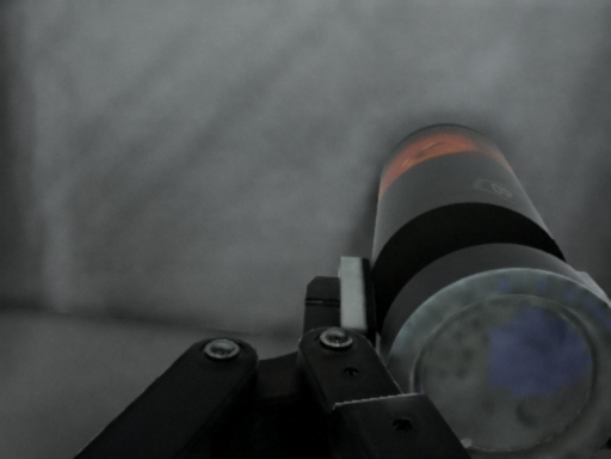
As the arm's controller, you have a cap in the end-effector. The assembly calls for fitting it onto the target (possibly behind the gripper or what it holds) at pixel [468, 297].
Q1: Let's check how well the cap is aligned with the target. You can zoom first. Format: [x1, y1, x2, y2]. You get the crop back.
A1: [251, 99, 611, 459]
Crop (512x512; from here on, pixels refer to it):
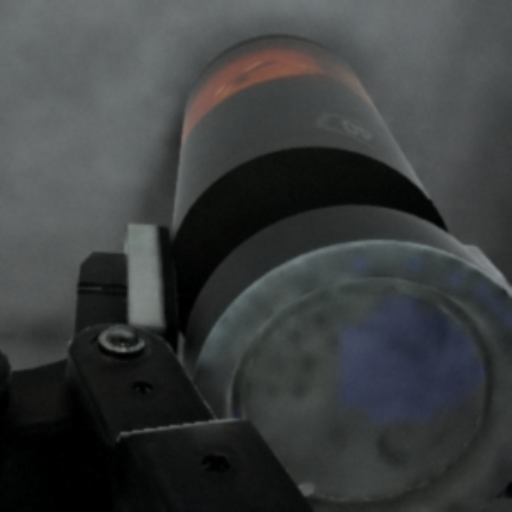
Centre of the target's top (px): (309, 282)
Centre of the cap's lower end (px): (342, 355)
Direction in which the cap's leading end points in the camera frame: [0.03, -0.31, 0.95]
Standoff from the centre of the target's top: 17.5 mm
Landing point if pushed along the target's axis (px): (329, 296)
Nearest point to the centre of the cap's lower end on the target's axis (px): (320, 340)

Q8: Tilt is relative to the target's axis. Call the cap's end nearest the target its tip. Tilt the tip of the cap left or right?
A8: Right

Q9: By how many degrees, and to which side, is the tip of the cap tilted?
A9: 6° to the left

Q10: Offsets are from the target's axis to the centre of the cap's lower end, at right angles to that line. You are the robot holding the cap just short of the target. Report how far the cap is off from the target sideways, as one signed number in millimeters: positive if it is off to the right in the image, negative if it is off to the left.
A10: +2.3 mm

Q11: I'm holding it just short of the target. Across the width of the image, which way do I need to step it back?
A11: To the left.

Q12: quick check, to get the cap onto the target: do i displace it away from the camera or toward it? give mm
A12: toward the camera, 2.7 mm

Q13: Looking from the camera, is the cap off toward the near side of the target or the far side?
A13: Far side
